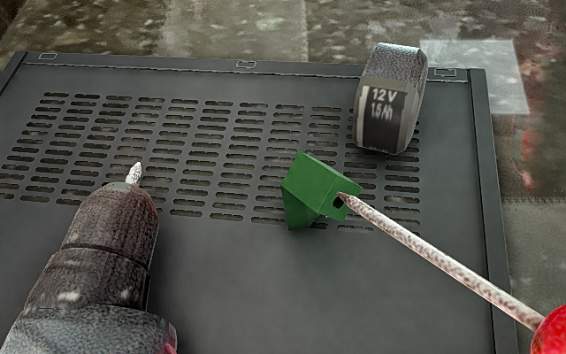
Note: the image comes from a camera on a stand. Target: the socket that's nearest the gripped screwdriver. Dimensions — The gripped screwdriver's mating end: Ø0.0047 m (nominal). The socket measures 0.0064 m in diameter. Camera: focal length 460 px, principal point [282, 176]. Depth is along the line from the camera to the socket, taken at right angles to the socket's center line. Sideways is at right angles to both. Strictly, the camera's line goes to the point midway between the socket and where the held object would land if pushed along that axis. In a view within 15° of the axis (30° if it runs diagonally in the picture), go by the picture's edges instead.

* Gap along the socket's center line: 4.2 mm
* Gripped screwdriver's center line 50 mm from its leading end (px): [431, 254]
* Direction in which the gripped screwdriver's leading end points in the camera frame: [-0.52, -0.38, 0.77]
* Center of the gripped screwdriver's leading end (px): [337, 192]
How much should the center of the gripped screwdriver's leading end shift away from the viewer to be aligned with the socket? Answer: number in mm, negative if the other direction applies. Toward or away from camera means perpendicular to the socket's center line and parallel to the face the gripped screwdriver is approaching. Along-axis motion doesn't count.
+9.2
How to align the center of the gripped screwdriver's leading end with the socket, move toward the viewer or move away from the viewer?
Away
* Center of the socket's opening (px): [338, 202]
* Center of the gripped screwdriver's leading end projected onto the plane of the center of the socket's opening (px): [331, 188]
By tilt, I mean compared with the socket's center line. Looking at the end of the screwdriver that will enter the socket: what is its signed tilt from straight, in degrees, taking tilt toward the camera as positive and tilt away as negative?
-3°
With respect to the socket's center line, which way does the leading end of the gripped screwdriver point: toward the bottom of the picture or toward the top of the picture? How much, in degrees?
Down, 1 degree
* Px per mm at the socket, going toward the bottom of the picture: 2.3
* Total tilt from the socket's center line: 3 degrees
